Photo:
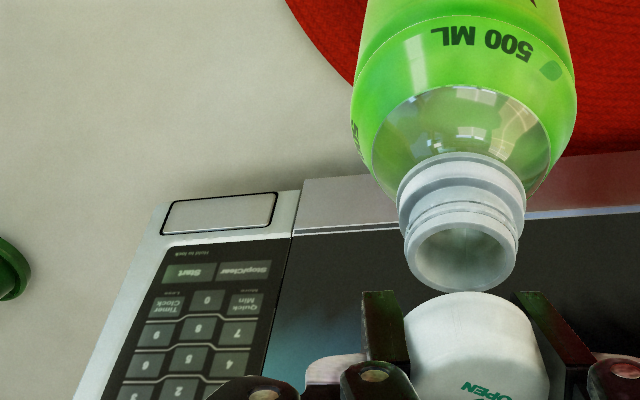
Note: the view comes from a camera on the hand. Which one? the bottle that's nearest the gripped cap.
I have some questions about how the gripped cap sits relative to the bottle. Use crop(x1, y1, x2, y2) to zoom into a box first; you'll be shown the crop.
crop(310, 80, 630, 400)
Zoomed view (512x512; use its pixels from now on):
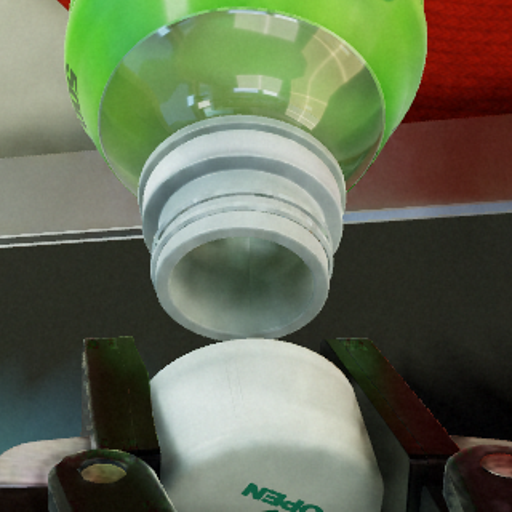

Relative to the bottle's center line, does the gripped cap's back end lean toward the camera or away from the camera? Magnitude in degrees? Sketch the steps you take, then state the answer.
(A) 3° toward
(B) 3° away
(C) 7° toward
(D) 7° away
If it were straight, the gripped cap would be seen about 53° from end-on
It's seen about 46° from end-on
Its back end leans 53 - 46 = 7° toward the camera, so its leading end points away from the camera
Answer: C

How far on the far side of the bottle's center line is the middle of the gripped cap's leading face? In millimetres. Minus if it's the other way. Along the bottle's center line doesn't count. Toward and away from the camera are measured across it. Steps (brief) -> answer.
Leading end at (241, 419), bottle at (240, 288)
Gap along the axis ≈ 25.3 mm
Pushed straight on, it lands at (241, 279)
Its miss has a component of 9.4 px toward the camera
Scale that way ≈ 4.66 px/mm
Offset = 9.4 / 4.66 = 2.0 mm
Answer: -2.0

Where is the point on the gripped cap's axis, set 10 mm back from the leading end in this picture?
(254, 477)

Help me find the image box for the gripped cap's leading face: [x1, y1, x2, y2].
[128, 333, 355, 496]

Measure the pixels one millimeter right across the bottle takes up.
6.9

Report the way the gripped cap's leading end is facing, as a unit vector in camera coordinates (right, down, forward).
[0.00, -0.57, 0.82]

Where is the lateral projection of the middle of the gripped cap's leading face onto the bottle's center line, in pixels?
(241, 428)
